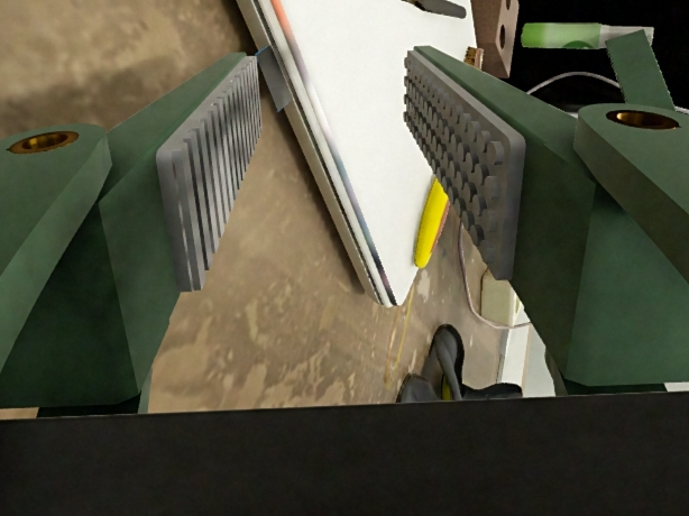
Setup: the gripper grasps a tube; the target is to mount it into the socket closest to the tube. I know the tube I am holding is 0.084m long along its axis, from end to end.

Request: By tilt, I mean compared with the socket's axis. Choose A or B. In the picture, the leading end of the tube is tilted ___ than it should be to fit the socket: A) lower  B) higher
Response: B
